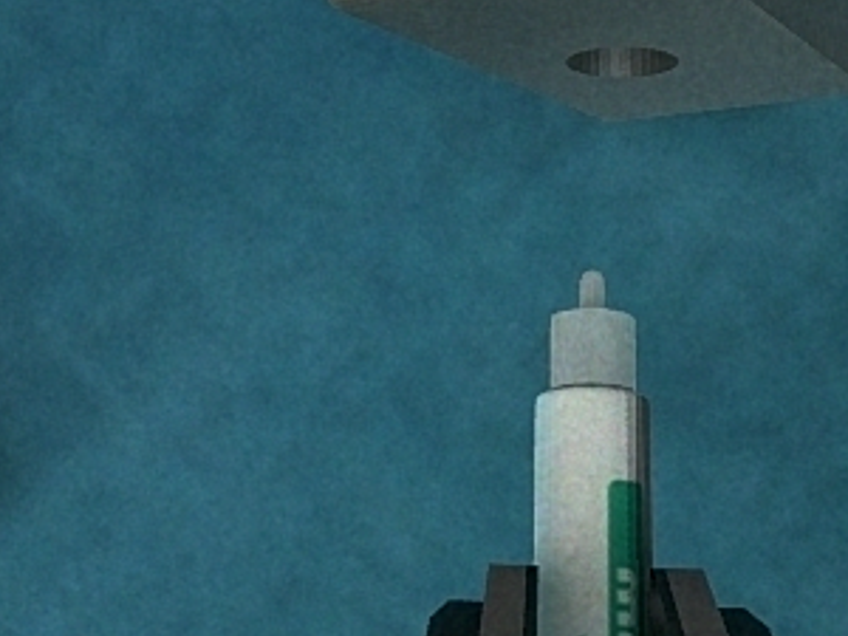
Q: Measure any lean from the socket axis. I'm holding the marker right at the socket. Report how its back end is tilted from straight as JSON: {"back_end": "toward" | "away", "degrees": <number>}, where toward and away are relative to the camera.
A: {"back_end": "toward", "degrees": 12}
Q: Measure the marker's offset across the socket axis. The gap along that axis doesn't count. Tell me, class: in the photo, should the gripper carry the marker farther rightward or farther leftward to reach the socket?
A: It should carry it farther rightward.
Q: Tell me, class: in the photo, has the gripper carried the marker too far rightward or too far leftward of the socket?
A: It has carried it too far leftward.
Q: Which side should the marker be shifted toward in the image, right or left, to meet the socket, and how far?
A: Right, 4.1 mm
